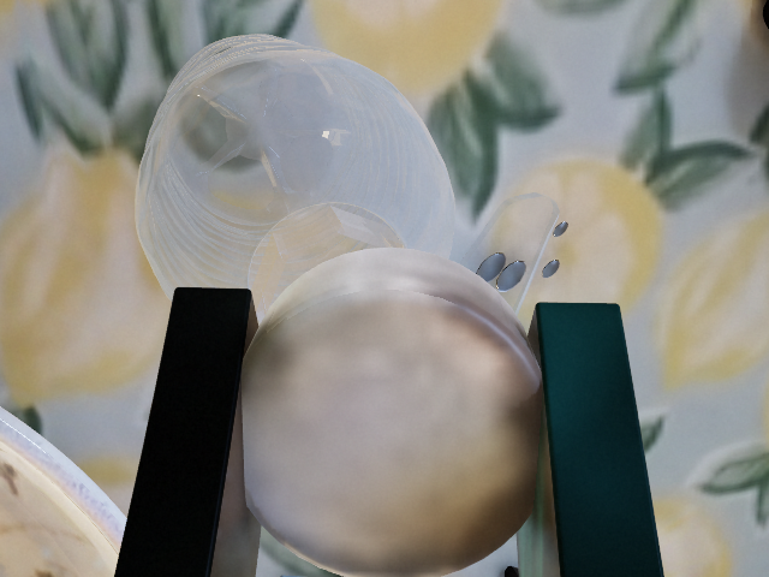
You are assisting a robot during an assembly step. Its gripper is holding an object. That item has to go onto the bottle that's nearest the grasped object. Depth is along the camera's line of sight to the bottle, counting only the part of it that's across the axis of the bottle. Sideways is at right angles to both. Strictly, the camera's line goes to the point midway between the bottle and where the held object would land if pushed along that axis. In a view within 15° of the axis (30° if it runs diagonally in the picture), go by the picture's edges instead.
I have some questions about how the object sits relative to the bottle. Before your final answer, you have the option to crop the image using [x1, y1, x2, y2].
[150, 90, 610, 550]
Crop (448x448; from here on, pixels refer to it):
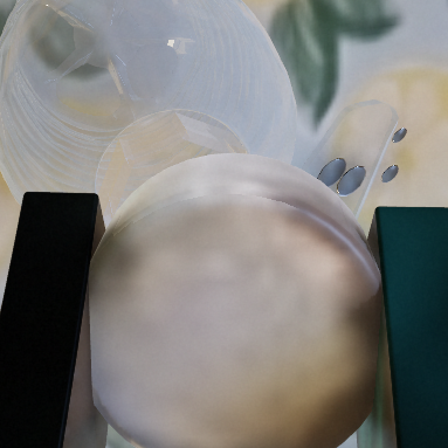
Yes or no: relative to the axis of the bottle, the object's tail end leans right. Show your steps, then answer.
Leading end at (235, 283)
10 mm back along its center line: (234, 327)
If it were straight, that would be at (258, 329)
The difference has a component of 21.4 px left
At about 11.05 px/mm, that's 21.4 / 11.05 = 1.9 mm
Its tail end leans asin(1.9 / 10) = 11° that way, so its leading end points right
Final answer: No
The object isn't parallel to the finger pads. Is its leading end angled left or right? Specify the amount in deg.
0°
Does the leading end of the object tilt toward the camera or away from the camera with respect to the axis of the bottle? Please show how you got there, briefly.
Leading end at (235, 283)
10 mm back along its center line: (234, 327)
If it were straight, that would be at (258, 329)
The difference has a component of 10.8 px toward the camera
At about 9.6 px/mm, that's 10.8 / 9.6 = 1.1 mm
Its tail end leans asin(1.1 / 10) = 6° that way, so its leading end points away from the camera
Final answer: Away
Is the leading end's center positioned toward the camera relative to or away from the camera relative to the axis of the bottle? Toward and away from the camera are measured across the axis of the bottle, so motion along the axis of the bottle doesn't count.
Toward
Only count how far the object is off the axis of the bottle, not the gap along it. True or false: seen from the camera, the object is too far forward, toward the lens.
True
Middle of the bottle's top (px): (188, 211)
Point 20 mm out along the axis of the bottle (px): (215, 270)
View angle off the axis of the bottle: 22°
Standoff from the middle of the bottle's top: 30.8 mm
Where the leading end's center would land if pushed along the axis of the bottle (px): (187, 189)
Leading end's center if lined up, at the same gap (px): (235, 311)
